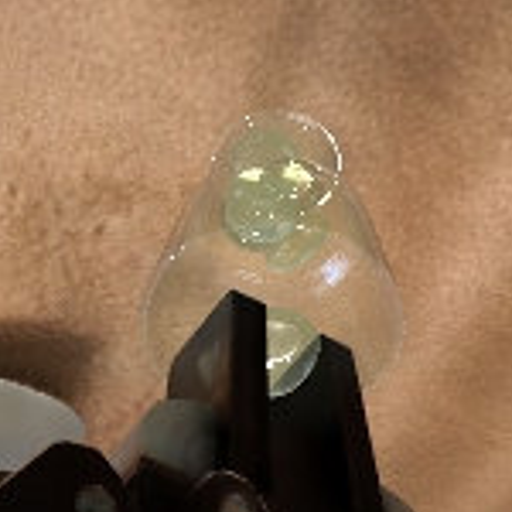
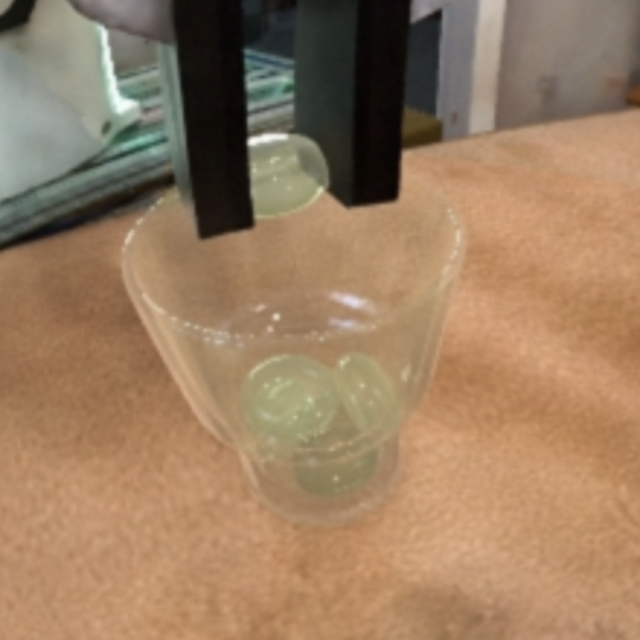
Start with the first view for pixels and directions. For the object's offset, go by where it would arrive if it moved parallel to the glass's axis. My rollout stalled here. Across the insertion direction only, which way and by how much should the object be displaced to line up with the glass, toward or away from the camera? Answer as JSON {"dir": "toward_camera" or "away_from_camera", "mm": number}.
{"dir": "away_from_camera", "mm": 2.4}
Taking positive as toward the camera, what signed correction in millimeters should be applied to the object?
-2.4 mm
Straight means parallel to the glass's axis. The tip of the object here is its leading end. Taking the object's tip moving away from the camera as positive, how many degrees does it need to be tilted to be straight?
-4°
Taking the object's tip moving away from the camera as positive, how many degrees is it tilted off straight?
4°
